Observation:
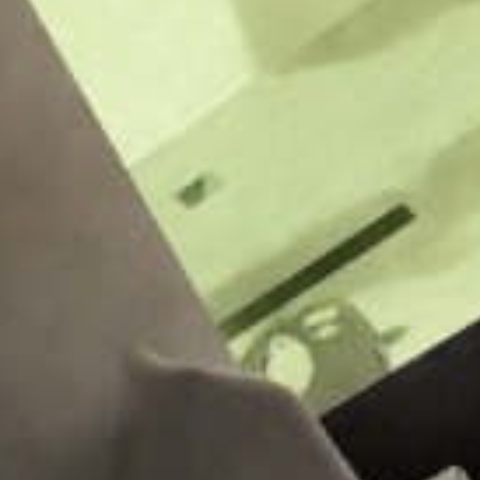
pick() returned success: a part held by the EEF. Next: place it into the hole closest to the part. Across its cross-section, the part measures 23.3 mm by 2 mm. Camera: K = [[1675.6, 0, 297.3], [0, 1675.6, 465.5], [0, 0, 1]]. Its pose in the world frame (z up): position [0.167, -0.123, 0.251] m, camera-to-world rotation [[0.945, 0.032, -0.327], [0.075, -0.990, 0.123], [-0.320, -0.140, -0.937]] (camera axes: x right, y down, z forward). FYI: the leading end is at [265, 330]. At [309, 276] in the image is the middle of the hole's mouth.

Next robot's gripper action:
Swing the part's rear end 2 deg to the right, pivoting on its leading end. Twist it 15 deg clockwise, as seen from its rear end. Move the part 7.3 mm to the right and 5.0 mm away from the viewer. Then slide it straight in.

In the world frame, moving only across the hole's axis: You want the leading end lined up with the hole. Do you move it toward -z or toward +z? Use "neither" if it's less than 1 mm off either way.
-z

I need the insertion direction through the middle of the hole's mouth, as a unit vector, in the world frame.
[-0.56, 0.83, 0.00]

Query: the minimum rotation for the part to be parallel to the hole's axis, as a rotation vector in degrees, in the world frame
[2, 1, 2]

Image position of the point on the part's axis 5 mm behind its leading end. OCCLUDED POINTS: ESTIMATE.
[284, 368]

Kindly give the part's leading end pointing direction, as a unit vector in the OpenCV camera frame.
[-0.42, -0.85, 0.31]

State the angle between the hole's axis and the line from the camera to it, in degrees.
68 deg

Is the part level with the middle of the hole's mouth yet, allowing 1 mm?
No

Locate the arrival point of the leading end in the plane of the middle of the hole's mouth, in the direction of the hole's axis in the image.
[245, 294]
